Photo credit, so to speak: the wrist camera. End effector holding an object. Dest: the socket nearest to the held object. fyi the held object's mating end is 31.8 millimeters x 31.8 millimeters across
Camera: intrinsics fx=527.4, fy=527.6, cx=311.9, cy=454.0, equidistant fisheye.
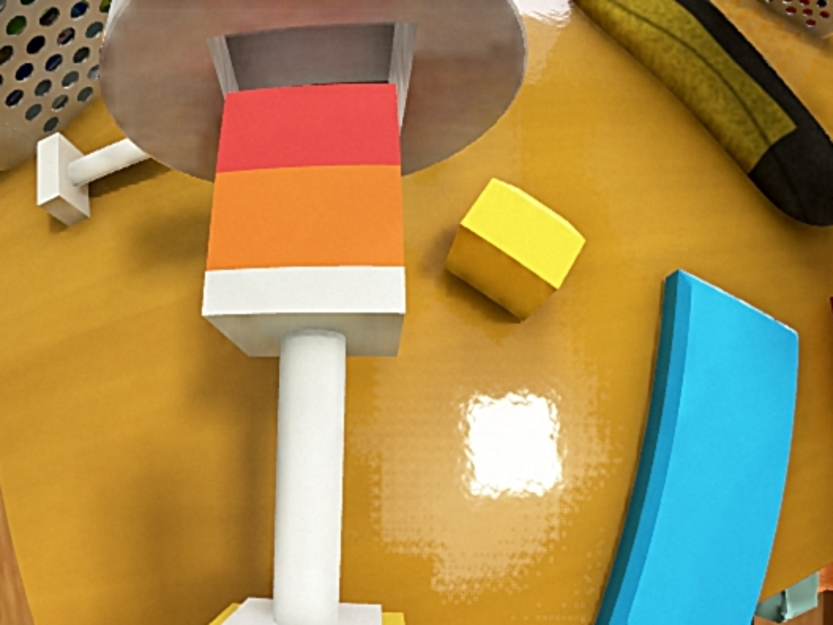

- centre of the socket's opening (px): (316, 90)
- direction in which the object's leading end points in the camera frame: [0.03, -1.00, 0.03]
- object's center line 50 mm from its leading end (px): (312, 358)
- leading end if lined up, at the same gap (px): (318, 108)
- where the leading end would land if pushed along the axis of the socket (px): (317, 114)
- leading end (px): (319, 132)
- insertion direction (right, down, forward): [-0.07, -1.00, 0.05]

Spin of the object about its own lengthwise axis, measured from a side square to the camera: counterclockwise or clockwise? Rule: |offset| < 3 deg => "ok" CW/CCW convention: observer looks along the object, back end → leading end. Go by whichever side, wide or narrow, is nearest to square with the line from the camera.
counterclockwise
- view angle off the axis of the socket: 48 deg
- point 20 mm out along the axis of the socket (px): (324, 166)
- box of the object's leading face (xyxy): [226, 83, 396, 174]

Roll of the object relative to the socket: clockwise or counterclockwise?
counterclockwise

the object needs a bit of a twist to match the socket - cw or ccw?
cw

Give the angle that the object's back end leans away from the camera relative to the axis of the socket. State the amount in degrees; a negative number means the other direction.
+1
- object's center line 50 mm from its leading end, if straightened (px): (339, 356)

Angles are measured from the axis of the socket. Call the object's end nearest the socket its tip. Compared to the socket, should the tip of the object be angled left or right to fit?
Left.

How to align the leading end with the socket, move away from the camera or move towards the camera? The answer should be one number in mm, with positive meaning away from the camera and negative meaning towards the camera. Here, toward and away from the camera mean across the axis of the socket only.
-8.2
